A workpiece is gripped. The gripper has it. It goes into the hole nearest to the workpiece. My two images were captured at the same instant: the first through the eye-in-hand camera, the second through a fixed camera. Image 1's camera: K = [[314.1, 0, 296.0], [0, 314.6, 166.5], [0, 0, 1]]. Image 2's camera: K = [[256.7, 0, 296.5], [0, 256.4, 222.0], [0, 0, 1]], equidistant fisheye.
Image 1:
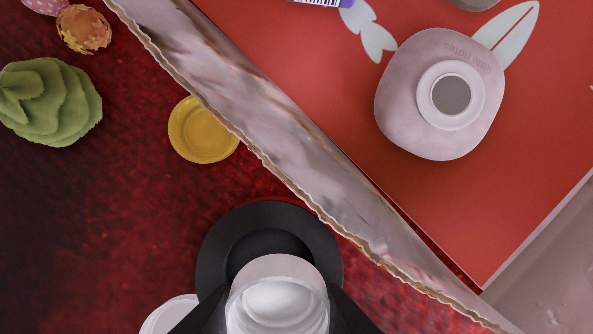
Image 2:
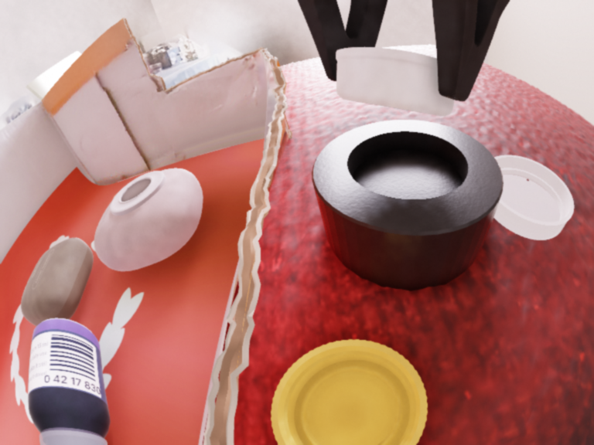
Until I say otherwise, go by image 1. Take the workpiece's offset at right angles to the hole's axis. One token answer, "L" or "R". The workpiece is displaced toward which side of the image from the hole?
R

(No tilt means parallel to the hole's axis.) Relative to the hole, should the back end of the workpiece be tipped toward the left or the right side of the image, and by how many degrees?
Toward the left side, 2 degrees

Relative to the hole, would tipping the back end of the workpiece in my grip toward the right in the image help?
No

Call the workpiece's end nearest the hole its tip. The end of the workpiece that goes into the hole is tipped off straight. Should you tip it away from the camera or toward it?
away

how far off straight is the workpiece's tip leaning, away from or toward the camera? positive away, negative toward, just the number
-21°
